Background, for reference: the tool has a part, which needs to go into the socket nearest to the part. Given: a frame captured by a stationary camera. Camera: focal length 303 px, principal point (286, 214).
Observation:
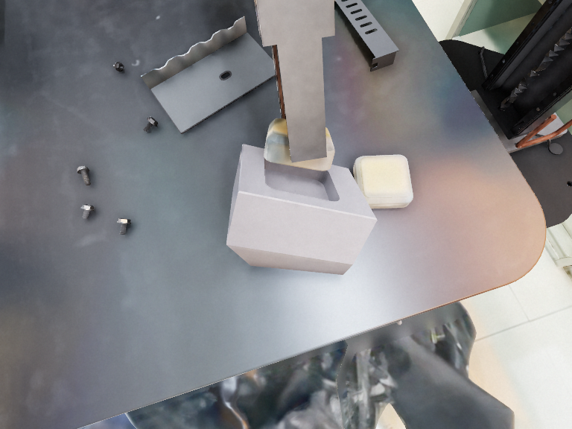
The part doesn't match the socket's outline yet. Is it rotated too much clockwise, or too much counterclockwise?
It's rotated too much clockwise.
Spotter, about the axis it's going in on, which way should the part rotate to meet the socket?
Counterclockwise
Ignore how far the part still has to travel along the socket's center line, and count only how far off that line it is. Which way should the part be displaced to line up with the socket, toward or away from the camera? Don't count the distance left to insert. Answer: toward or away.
toward
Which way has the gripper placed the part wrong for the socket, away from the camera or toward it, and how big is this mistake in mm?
Away from the camera, 18.9 mm.
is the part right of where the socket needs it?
no
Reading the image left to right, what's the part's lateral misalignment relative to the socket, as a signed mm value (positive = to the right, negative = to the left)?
-5.1 mm
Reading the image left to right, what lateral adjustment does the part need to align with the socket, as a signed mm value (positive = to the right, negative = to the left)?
+5.1 mm
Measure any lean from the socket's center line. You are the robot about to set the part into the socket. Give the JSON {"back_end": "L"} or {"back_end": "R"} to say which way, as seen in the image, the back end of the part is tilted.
{"back_end": "L"}
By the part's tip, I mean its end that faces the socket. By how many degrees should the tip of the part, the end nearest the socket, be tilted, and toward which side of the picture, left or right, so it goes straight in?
6° to the left
